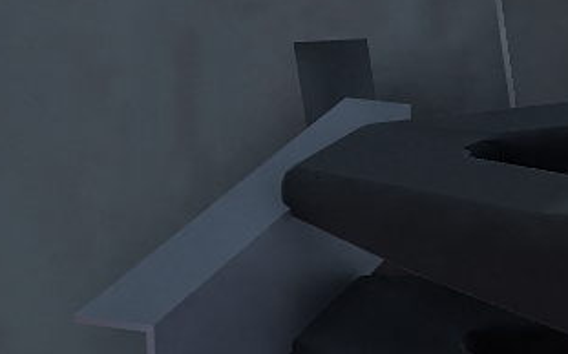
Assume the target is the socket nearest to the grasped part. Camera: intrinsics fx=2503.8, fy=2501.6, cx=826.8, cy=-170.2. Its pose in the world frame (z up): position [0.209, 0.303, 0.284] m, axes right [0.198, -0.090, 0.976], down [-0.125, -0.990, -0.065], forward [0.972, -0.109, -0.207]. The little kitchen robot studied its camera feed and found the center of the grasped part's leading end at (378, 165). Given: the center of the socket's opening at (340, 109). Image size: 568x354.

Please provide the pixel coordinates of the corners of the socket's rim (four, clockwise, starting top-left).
(293, 42), (366, 38), (387, 177), (315, 180)
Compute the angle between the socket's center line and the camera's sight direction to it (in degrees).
29
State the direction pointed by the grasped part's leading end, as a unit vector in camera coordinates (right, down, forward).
[0.21, -0.22, 0.95]
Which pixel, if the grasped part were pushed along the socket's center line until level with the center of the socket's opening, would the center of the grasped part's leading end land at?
(394, 150)
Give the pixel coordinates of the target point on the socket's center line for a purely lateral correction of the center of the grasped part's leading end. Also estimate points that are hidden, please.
(323, 124)
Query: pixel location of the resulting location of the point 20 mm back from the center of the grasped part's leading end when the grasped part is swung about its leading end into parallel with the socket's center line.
(294, 245)
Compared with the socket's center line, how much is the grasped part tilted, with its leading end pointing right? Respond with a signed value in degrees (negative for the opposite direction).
1
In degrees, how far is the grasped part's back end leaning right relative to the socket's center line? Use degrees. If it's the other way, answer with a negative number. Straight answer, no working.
-1
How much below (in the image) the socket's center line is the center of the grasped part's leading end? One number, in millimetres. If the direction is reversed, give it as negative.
3.7
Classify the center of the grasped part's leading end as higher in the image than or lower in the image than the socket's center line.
lower
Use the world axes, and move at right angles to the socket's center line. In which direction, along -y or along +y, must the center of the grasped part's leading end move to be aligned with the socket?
+y
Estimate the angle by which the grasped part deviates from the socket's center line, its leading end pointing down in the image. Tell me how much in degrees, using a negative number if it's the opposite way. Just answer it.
0
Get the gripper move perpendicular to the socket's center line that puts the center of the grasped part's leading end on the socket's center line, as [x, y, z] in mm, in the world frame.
[-0.4, 4.3, -4.8]
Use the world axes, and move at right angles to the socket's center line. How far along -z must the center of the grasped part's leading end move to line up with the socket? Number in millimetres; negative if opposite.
4.8
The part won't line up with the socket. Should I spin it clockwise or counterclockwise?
Spin it 8° counterclockwise.
